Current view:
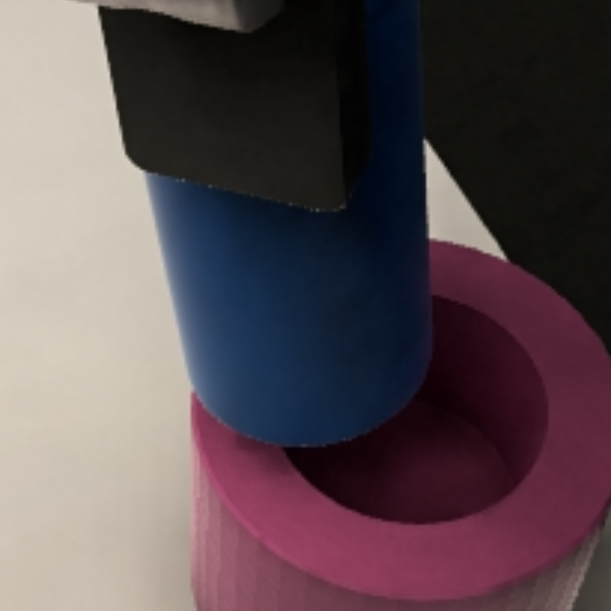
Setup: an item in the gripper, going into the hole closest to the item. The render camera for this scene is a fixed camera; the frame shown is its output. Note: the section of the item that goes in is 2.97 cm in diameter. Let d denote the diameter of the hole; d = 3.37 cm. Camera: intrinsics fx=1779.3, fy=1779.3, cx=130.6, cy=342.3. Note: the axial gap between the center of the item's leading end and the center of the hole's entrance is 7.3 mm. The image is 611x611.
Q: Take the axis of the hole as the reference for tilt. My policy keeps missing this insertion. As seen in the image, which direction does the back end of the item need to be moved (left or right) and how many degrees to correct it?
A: Right, 8 degrees

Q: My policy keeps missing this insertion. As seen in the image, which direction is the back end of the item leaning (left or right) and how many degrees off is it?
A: Left, 8 degrees

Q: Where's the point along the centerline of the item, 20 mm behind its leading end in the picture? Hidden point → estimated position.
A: (295, 237)

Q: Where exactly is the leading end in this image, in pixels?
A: (308, 350)

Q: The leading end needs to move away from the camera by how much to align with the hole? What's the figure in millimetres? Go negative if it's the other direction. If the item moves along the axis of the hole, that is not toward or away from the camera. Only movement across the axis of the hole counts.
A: -0.5

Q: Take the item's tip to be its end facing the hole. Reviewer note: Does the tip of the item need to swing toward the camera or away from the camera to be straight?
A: The tip needs to swing 2° away from the camera.

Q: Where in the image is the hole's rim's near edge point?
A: (394, 522)

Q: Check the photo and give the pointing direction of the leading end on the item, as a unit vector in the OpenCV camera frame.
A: [0.15, 0.63, 0.77]

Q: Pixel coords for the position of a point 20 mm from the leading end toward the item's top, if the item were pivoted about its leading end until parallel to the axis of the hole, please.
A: (318, 245)

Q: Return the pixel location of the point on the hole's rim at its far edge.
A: (422, 292)

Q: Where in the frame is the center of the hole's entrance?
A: (408, 402)

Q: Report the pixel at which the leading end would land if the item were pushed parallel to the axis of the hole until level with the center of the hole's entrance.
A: (304, 384)

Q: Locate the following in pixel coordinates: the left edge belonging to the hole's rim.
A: (270, 382)

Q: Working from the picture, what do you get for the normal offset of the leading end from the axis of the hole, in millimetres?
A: 12.7 mm
